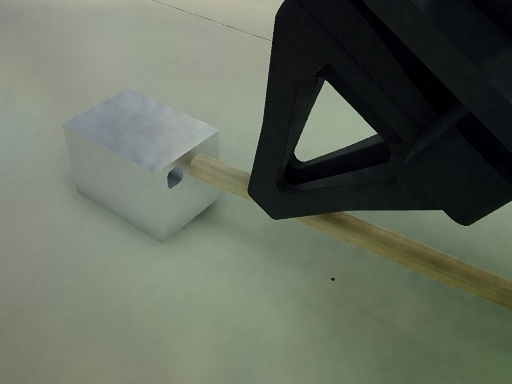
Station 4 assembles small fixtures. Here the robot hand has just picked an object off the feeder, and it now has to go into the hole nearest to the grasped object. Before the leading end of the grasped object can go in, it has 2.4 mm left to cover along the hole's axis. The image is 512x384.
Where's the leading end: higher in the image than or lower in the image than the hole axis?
higher

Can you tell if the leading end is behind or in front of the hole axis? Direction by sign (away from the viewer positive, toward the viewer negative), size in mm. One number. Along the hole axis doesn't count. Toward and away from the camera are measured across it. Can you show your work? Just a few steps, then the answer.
Leading end at [194, 164], hole at [175, 176]
Gap along the axis ≈ 2.4 mm
Pushed straight in, it lands at [190, 161]
Its miss has a component of 6.3 px away from the viewer
Scale that way ≈ 1.5 px/mm
Offset = 6.3 / 1.5 = 4.2 mm
Answer: 4.2

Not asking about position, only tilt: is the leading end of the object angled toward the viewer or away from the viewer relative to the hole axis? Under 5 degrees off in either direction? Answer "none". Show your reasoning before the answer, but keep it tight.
If it were straight, the object would be seen about 58° from end-on
It's seen about 65° from end-on
Its rear end leans 65 - 58 = 7° away from the viewer, so its leading end points toward the viewer
Answer: toward

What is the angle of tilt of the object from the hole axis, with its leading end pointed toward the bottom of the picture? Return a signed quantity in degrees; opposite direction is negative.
4
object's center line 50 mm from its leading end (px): [317, 215]
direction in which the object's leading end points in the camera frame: [-0.87, -0.37, 0.32]
